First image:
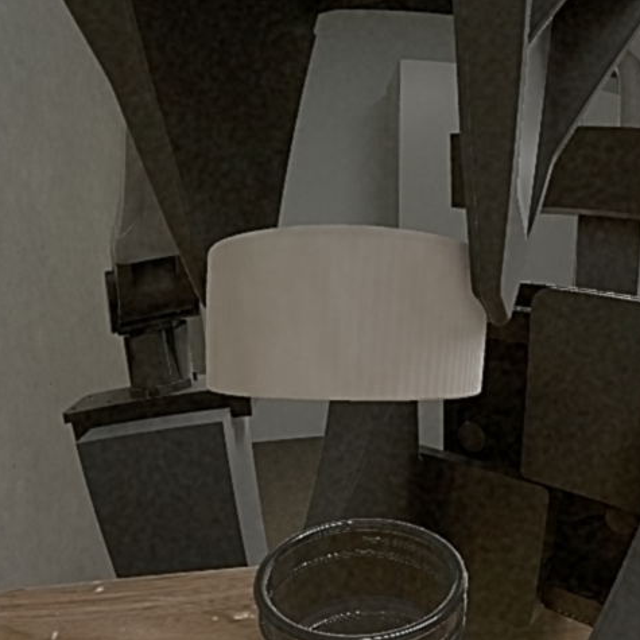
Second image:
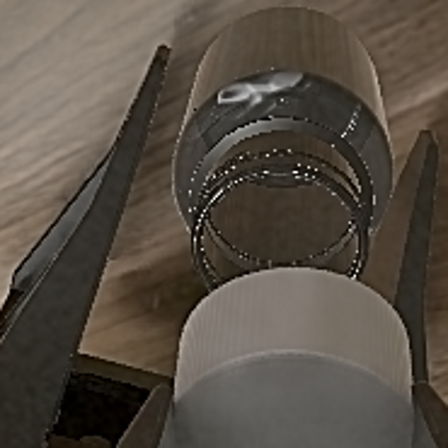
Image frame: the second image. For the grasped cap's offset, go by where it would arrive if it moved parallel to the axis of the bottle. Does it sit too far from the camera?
Yes.
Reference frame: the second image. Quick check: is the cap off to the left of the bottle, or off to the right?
It's off to the right.
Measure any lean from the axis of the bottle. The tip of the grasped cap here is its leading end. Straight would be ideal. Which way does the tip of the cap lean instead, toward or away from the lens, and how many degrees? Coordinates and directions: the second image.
Toward the lens, 9°
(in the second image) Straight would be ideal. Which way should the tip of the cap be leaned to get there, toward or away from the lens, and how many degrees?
Away from the lens, 9°
